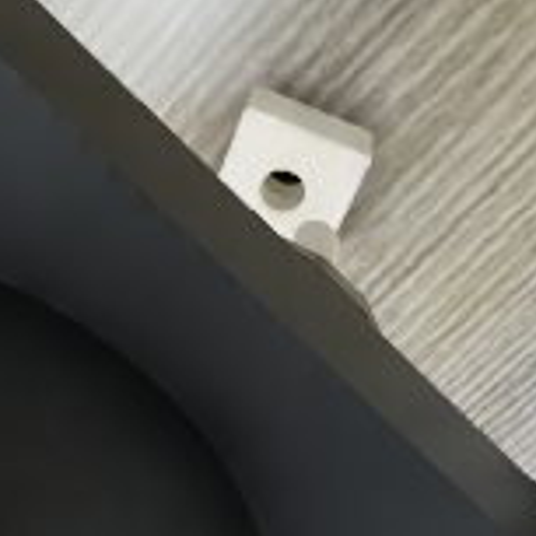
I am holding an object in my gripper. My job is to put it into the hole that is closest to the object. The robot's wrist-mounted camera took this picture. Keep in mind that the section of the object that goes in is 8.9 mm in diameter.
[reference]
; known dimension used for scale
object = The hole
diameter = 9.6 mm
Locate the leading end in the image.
[315, 239]
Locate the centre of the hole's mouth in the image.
[282, 191]
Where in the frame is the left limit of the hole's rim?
[260, 186]
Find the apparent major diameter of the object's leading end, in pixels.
46
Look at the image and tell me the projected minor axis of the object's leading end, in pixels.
41
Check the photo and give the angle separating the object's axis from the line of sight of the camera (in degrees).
25
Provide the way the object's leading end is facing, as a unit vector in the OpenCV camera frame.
[0.08, -0.36, 0.93]
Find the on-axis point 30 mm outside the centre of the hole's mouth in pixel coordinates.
[265, 254]
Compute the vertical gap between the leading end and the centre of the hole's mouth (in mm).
23.9
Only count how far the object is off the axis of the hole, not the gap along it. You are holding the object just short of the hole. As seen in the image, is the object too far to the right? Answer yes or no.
Yes
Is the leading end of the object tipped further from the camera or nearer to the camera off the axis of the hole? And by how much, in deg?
Unclear from this view: somewhere between 6 degrees nearer and 42 degrees further. A closer look or another angle would help.
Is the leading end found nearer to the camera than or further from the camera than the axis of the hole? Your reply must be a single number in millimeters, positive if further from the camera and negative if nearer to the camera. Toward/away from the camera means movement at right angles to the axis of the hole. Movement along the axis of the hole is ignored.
-2.3
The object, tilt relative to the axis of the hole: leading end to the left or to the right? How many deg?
Hard to tell from this view: somewhere between 13 degrees left and 31 degrees right. I'd look again from closer, or from another side.
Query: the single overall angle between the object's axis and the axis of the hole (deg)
3
